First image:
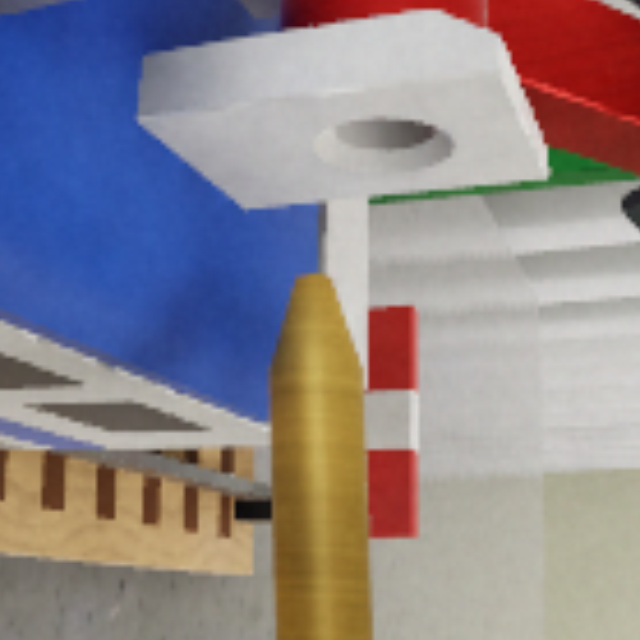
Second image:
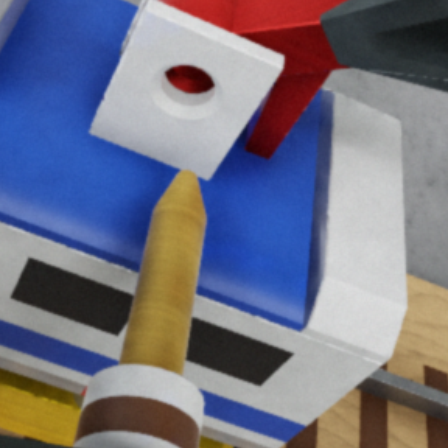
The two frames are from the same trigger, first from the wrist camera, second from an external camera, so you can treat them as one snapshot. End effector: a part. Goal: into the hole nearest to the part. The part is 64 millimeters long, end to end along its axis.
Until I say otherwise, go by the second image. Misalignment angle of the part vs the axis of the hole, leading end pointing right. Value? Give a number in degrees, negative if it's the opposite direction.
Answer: -2
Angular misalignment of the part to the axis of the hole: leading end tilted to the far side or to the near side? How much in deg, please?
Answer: Far side, 3°
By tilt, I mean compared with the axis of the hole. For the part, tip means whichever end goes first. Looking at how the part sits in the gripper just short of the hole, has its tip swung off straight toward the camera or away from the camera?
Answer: Its tip has swung 3° away from the camera.
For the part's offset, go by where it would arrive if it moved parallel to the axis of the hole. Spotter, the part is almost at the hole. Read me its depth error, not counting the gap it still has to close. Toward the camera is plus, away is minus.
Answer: -8.5 mm
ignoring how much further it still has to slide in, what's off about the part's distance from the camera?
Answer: it's too far
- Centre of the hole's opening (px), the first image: [385, 145]
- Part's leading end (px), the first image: [313, 279]
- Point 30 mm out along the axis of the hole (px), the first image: [375, 518]
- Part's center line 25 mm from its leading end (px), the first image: [322, 576]
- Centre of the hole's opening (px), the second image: [186, 91]
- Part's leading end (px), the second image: [187, 177]
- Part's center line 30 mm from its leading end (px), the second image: [153, 353]
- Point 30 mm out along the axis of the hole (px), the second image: [142, 250]
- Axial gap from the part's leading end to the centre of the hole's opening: 9.5 mm
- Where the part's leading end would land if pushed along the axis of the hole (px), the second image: [197, 133]
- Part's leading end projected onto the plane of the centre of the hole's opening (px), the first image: [317, 174]
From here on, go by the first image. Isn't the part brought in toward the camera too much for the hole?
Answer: No
